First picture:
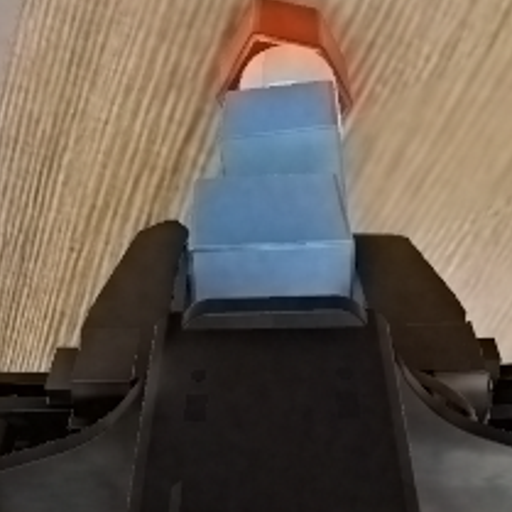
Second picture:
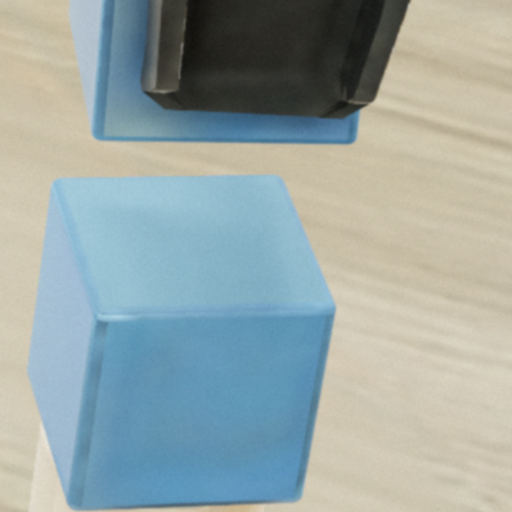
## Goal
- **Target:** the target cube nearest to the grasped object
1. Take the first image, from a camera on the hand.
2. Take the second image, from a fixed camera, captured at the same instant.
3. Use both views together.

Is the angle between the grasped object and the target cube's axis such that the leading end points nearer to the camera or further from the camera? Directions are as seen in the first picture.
Further
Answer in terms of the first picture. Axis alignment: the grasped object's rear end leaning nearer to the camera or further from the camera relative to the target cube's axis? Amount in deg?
2° nearer
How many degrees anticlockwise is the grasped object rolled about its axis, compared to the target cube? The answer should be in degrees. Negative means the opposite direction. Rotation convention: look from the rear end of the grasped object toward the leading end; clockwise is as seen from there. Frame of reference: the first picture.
-7
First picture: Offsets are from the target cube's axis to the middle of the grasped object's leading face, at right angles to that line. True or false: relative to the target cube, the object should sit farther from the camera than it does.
True
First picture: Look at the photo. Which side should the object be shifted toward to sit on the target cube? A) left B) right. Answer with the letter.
B
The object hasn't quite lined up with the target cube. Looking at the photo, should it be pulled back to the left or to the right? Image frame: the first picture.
It should be pulled back to the right.
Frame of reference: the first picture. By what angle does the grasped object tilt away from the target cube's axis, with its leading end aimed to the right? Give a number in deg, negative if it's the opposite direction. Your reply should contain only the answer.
-3
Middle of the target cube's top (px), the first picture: x=285, y=187
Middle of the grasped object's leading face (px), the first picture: x=268, y=237
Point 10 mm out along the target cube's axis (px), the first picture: x=285, y=208
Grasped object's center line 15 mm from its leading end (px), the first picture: x=270, y=275
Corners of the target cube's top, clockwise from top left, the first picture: x=215, y=138, x=339, y=124, x=351, y=233, x=235, y=245
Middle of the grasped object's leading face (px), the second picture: x=209, y=79
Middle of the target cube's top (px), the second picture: x=192, y=239
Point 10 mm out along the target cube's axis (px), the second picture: x=203, y=170
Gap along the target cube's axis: 24.8 mm
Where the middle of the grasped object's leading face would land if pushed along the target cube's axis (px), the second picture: x=182, y=256
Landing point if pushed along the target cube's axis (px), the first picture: x=270, y=181
